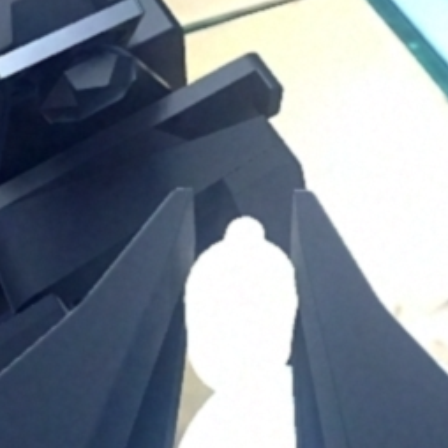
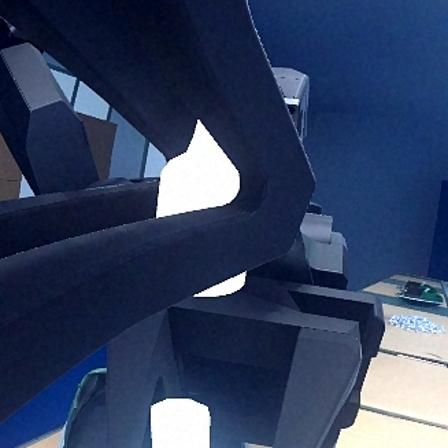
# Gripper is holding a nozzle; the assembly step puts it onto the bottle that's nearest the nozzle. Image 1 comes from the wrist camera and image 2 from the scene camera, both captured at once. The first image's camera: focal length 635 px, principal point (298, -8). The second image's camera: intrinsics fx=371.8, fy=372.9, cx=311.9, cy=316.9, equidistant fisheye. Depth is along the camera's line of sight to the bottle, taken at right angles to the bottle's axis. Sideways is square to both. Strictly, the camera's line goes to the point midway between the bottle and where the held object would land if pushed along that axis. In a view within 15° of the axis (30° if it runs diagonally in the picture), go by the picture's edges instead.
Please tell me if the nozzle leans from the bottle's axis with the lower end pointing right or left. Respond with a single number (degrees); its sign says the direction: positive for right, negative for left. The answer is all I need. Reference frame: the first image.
-6.0
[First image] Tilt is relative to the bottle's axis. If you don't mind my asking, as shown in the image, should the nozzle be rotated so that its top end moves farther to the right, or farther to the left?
Its top end should move 6.0° farther to the left.
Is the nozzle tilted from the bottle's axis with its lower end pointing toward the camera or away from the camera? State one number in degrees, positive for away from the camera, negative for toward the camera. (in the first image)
13.1
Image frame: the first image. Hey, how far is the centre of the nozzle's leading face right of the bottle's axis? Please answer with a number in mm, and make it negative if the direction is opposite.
3.1
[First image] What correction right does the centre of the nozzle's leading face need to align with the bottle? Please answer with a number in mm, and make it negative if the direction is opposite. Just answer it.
-3.1
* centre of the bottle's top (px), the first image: (251, 421)
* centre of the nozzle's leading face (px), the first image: (240, 335)
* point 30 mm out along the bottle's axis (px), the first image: (218, 334)
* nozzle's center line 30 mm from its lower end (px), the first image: (238, 250)
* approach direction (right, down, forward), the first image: [0.14, 0.83, 0.54]
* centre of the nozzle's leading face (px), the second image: (198, 276)
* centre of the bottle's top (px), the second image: (180, 411)
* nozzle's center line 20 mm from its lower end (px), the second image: (210, 164)
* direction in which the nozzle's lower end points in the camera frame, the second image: [-0.20, 0.88, 0.44]
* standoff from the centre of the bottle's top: 28.7 mm
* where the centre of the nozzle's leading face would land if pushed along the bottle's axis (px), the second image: (190, 418)
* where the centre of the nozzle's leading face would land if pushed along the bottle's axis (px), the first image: (268, 418)
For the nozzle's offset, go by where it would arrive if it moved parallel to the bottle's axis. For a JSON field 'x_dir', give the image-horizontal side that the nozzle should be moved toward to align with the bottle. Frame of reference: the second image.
left
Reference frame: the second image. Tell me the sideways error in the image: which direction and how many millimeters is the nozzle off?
Right, 2.1 mm
